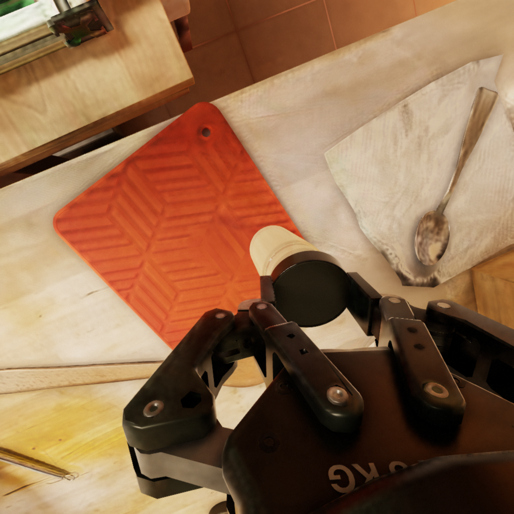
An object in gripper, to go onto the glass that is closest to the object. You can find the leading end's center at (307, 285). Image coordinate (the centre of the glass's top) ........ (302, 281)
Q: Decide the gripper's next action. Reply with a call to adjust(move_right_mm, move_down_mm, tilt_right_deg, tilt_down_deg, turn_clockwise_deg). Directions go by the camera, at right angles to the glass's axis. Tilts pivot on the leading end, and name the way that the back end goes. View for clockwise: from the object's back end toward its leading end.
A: adjust(-0.9, -0.2, 6, -13, 0)
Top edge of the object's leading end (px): (311, 250)
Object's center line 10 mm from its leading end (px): (310, 294)
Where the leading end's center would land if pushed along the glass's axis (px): (303, 281)
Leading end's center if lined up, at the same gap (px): (305, 285)
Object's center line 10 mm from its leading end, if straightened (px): (312, 291)
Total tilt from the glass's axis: 15°
